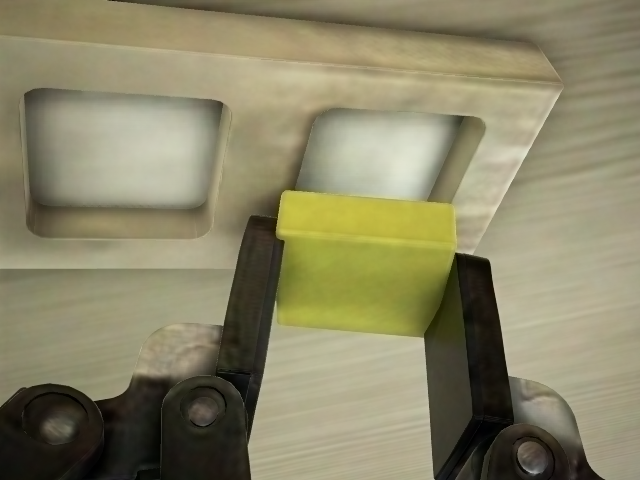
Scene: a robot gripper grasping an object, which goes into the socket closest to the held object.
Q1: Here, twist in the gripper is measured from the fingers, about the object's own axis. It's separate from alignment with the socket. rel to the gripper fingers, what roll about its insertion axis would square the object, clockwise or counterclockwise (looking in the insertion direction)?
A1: clockwise
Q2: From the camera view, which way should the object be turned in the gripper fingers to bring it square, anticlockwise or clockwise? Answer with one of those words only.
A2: clockwise
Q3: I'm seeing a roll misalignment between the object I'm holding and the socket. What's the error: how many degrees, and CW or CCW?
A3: 11° CCW
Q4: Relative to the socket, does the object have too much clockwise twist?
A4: No.
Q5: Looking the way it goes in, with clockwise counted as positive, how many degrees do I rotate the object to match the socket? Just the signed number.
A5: +11
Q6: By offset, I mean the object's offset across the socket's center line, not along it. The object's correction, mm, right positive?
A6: 7.8 mm
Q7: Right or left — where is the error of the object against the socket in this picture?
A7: Left
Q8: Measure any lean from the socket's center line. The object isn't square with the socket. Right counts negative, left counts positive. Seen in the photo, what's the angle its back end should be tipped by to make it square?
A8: -15°
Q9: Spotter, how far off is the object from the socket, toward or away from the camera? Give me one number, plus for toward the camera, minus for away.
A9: -2.6 mm
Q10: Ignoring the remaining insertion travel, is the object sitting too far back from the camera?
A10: Yes.
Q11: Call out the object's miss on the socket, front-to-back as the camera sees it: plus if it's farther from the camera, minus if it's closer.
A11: +2.6 mm
